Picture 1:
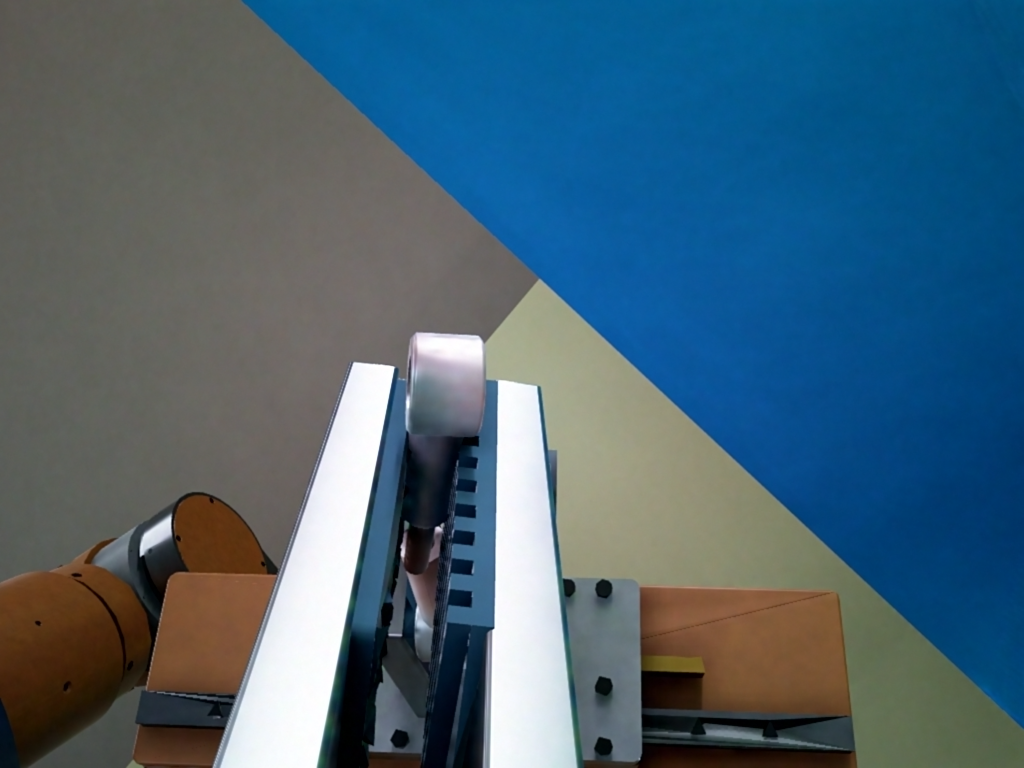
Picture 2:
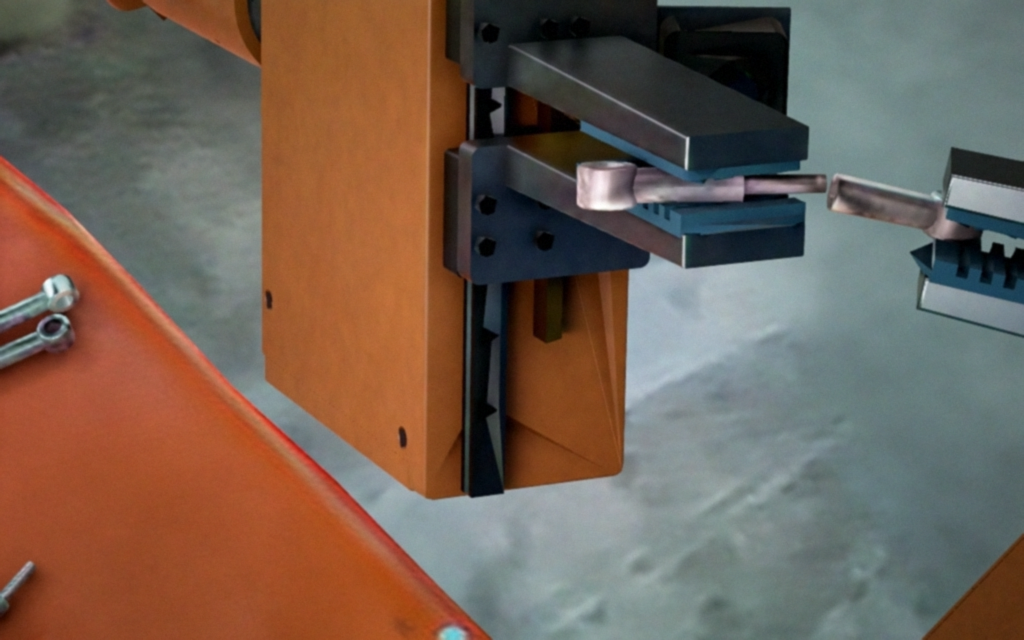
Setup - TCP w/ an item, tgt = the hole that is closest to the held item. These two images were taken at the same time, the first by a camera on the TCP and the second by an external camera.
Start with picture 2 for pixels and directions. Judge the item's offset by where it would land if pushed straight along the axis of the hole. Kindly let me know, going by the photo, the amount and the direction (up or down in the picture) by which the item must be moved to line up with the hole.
Down, 1.2 mm
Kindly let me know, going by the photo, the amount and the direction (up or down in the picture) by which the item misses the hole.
Up, 1.2 mm
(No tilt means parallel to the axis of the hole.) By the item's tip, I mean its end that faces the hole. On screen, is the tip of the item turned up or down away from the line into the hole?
up
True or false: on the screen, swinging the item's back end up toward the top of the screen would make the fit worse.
False
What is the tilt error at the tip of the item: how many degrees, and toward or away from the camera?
3° toward the camera
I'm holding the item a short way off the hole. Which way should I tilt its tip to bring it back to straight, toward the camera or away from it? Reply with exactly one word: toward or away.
away
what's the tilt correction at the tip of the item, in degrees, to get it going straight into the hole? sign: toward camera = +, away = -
-3°
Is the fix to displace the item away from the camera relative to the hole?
No
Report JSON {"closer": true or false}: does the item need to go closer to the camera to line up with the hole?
{"closer": true}
